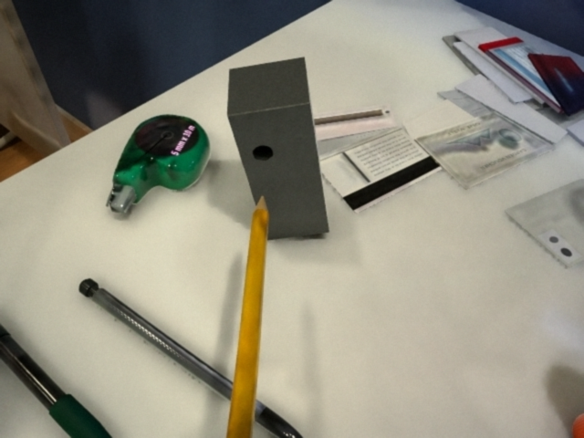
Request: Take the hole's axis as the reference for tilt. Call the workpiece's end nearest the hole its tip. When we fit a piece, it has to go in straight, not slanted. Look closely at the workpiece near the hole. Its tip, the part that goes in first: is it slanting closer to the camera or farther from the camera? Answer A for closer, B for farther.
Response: B
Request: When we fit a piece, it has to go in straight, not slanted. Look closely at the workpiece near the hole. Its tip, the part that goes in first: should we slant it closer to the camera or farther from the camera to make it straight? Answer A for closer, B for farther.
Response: A
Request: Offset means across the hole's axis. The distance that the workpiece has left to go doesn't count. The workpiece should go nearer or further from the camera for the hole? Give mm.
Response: Nearer, 1.8 mm.
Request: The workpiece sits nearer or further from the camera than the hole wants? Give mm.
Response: Further, 1.8 mm.
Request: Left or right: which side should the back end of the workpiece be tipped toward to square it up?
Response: Right
